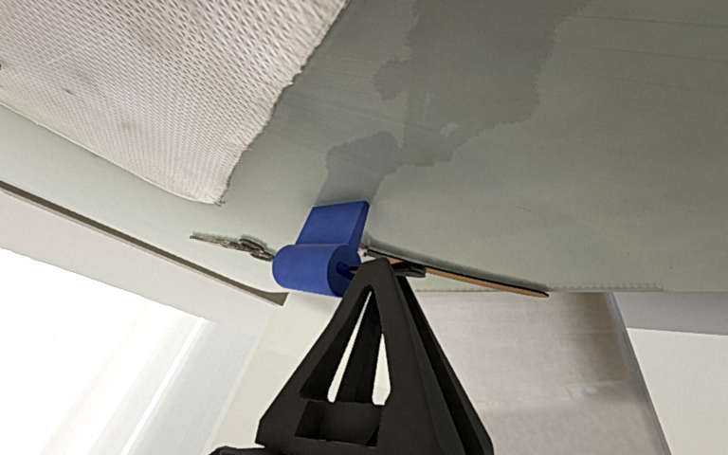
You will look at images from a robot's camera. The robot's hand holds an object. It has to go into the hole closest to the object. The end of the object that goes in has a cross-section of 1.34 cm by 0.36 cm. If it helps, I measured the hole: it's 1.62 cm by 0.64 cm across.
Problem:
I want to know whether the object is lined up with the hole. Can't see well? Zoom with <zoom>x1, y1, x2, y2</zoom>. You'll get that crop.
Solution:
<zoom>330, 220, 450, 340</zoom>
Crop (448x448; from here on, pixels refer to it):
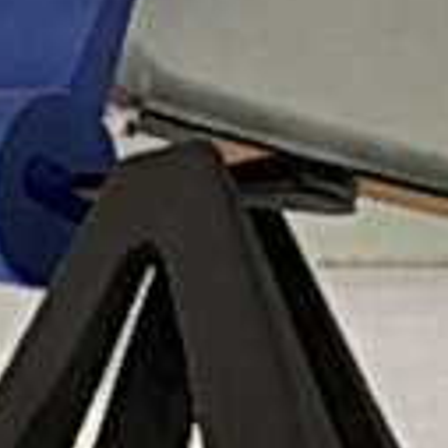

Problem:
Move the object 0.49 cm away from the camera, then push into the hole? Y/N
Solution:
No. That move goes the wrong way. Swing the object's back end 5° down in the image, pivoting on its leading end. Turn it 7° clockwise, as seen from its back end. Shift the object 0.49 cm toward the camera. Then slide it straight in.

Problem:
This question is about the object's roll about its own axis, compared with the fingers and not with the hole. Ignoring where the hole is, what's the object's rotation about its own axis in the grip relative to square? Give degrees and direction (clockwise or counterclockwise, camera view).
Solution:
8° counterclockwise

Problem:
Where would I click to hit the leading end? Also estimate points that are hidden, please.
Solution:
(92, 191)

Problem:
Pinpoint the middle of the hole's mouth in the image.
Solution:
(59, 190)

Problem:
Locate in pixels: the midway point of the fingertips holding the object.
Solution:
(197, 173)

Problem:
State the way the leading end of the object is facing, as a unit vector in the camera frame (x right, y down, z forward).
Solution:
[-0.79, 0.12, 0.60]

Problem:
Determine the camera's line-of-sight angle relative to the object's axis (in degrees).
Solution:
50°

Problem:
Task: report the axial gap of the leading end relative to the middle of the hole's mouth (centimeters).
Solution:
0.20 cm

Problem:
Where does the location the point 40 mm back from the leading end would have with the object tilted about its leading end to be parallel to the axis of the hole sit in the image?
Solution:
(341, 212)

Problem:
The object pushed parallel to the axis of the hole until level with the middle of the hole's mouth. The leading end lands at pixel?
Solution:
(81, 190)
